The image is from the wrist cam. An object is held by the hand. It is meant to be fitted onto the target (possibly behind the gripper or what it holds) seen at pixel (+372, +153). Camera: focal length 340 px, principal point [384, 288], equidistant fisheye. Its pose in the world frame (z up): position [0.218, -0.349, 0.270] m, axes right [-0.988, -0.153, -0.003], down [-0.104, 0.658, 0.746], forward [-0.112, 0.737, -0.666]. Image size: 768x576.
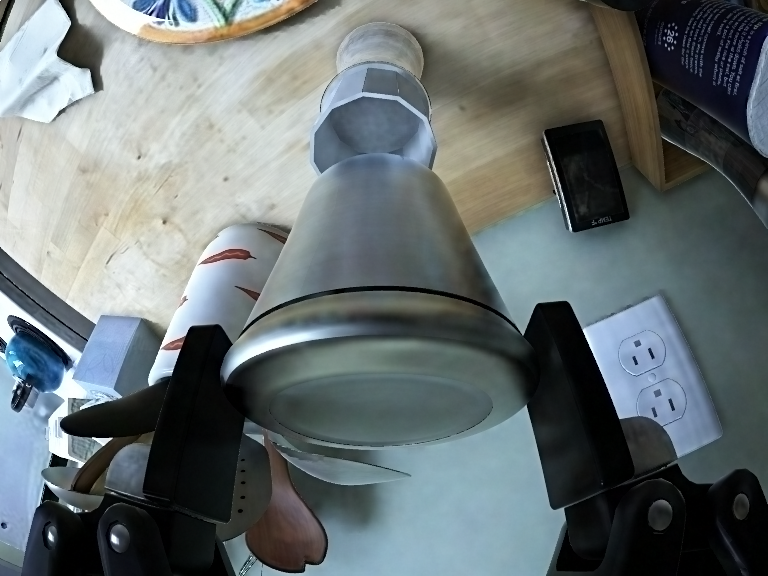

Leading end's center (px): [378, 220]
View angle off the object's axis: 38°
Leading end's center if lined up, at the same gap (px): [370, 177]
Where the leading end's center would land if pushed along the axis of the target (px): [379, 192]

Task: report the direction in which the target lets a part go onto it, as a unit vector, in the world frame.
[0.00, 0.00, -1.00]

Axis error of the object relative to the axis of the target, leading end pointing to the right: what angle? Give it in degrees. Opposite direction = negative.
-1

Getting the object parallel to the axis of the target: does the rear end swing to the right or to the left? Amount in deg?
Left, 1°

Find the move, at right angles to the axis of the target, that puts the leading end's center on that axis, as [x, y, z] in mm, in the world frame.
[4.4, -15.2, 0.0]

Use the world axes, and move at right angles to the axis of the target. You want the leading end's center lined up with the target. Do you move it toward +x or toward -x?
+x

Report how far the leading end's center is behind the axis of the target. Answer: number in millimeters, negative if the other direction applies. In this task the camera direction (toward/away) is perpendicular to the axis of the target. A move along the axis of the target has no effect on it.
15.5

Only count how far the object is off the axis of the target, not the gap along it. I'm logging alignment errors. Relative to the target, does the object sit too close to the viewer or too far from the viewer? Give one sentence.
It sits too far from the viewer.

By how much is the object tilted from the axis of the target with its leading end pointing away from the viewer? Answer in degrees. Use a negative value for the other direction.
-1

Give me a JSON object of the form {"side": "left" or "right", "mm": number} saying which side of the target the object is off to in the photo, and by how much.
{"side": "right", "mm": 2.8}

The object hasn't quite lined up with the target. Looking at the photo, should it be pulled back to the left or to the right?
It should be pulled back to the left.
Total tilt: 2°
